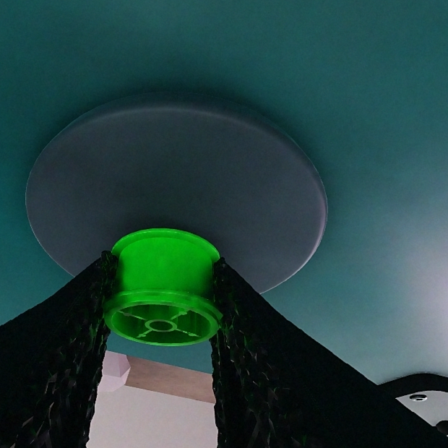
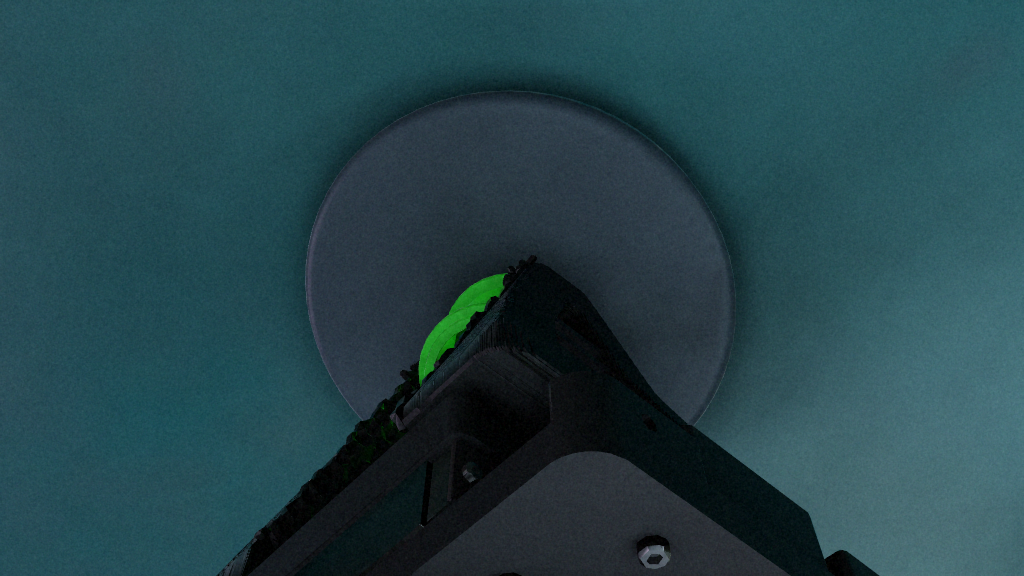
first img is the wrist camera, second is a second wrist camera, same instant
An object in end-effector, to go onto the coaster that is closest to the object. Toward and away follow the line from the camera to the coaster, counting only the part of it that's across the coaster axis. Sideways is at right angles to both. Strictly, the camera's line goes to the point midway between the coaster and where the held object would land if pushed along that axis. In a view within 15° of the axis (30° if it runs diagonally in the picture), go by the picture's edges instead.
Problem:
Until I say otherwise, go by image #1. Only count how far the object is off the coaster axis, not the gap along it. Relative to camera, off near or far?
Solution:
Near
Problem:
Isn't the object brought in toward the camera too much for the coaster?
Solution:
Yes
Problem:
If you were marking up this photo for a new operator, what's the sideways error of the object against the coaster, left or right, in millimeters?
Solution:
Left, 1.3 mm
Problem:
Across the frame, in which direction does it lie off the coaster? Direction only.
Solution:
left
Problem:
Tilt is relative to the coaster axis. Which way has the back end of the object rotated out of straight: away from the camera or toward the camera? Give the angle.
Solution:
Away from the camera, 3.1°
